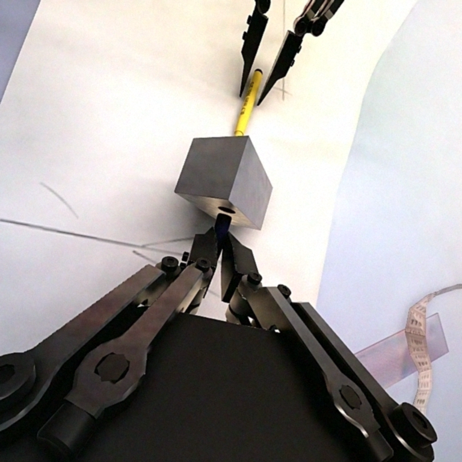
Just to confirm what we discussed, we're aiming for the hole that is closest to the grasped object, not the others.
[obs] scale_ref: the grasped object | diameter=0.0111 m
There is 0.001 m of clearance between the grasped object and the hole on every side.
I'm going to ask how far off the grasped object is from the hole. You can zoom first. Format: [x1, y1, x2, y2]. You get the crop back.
[180, 170, 280, 270]
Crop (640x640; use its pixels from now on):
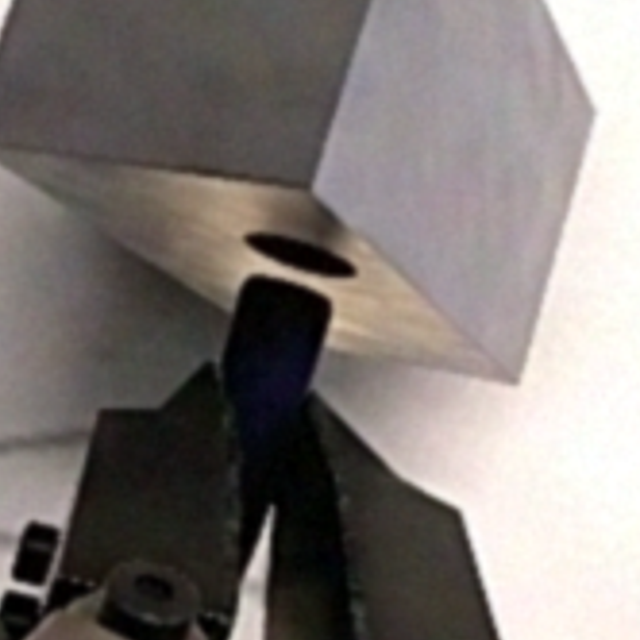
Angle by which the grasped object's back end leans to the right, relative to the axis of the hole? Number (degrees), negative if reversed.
1
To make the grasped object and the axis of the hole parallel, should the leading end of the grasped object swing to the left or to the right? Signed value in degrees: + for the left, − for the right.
-1
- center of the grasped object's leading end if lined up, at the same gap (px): (294, 276)
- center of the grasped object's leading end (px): (289, 290)
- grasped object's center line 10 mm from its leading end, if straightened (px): (263, 371)
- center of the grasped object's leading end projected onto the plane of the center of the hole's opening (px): (295, 271)
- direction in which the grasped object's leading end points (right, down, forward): [0.28, -0.95, 0.13]
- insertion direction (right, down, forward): [0.29, -0.95, 0.14]
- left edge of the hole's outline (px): (243, 237)
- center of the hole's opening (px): (300, 256)
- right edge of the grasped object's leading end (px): (335, 304)
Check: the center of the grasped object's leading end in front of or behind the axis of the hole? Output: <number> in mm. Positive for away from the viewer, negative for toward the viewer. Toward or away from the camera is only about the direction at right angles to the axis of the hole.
8
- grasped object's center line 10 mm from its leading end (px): (264, 372)
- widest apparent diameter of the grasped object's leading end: 96 px
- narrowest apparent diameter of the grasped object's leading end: 19 px
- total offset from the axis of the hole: 8 mm
